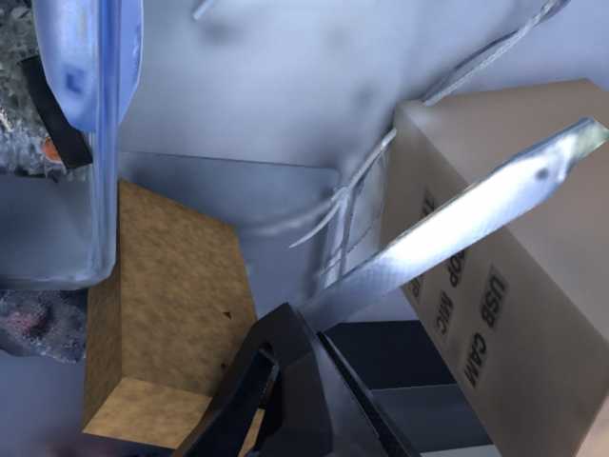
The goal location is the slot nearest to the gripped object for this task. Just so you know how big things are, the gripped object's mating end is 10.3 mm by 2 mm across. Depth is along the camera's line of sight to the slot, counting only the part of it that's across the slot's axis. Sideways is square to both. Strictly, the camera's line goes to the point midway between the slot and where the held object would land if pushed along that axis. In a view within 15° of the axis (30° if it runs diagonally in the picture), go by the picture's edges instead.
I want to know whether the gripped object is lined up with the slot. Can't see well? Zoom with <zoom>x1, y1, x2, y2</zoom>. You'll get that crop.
<zoom>180, 230, 360, 410</zoom>
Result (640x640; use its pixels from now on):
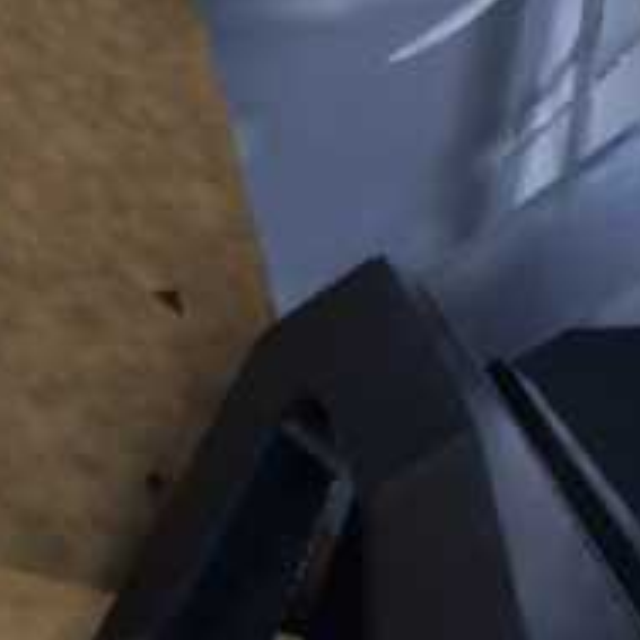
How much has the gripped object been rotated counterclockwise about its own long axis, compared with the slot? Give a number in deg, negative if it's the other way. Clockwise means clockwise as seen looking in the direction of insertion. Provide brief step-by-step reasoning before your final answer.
Across its leading end, its midline runs from [181, 445] to [257, 506]
Matched to the slot, that would run from [181, 455] to [257, 496]
So it's rolled about 13° clockwise
So: -13
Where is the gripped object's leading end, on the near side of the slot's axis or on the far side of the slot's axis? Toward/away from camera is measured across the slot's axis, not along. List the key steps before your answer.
Leading end at [219, 476], slot at [212, 509]
Gap along the axis ≈ 1.1 mm
Pushed straight in, it lands at [212, 484]
Its miss has a component of 18.2 px to the far side
Scale that way ≈ 7.36 px/mm
Offset = 18.2 / 7.36 = 2.5 mm
So: far side
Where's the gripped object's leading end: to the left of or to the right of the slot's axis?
left
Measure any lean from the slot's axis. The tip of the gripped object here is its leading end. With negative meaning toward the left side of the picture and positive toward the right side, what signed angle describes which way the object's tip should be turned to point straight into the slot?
+15°
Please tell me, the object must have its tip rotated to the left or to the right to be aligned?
To the right.
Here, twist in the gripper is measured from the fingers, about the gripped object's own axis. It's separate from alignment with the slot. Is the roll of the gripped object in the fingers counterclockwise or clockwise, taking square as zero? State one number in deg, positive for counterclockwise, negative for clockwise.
0
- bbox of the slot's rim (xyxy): [144, 471, 279, 546]
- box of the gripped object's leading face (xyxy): [180, 436, 257, 515]
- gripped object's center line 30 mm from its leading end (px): [500, 297]
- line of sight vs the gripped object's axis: 60°
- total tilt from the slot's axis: 15°
